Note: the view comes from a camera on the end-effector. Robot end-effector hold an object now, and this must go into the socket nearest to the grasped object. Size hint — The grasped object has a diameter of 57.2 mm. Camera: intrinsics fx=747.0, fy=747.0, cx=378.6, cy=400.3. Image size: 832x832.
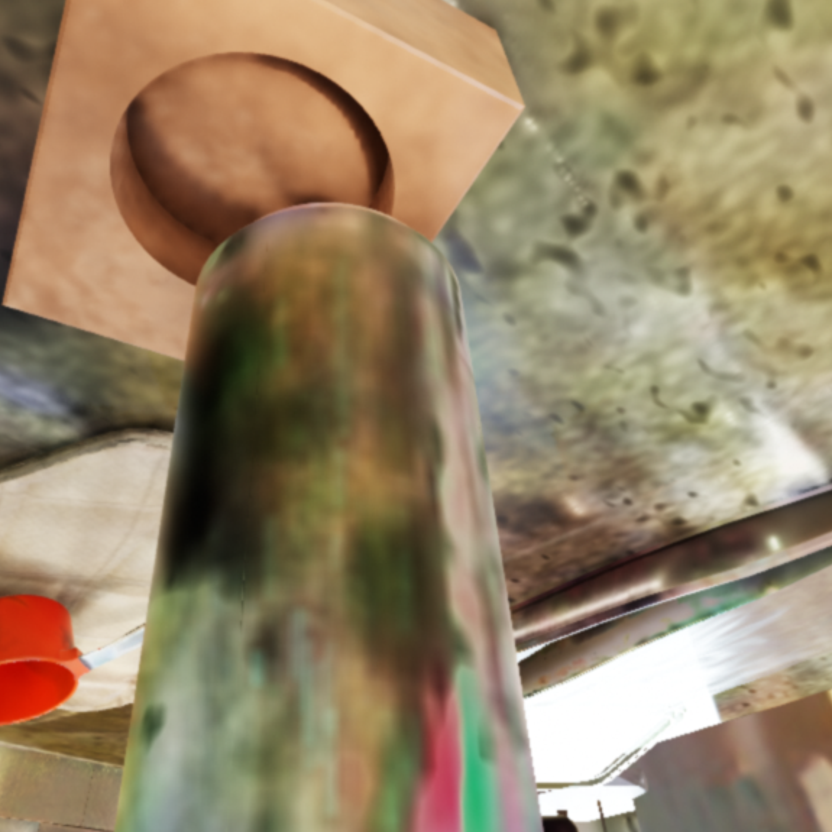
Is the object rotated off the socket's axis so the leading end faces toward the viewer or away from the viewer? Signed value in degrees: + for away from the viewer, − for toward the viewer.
-5.1

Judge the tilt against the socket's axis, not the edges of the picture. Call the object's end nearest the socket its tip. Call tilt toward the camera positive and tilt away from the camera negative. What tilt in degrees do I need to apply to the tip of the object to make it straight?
-5.1°

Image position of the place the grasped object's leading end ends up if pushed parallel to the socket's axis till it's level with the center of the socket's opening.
(329, 263)

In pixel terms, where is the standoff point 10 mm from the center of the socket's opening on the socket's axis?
(252, 221)

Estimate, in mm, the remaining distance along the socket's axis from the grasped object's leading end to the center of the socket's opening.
10 mm

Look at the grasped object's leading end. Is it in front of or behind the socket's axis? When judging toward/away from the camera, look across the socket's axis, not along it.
behind

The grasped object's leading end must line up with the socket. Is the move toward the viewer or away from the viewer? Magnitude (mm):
toward, 17 mm

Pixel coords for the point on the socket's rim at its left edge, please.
(111, 182)

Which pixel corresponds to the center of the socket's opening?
(255, 194)

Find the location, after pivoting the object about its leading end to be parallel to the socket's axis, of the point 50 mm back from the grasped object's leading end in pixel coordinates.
(331, 471)

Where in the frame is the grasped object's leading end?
(329, 291)

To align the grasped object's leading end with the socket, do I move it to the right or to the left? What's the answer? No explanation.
left

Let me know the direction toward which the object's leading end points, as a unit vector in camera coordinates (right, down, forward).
[-0.04, -0.80, 0.60]

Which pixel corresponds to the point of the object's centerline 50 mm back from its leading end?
(330, 485)
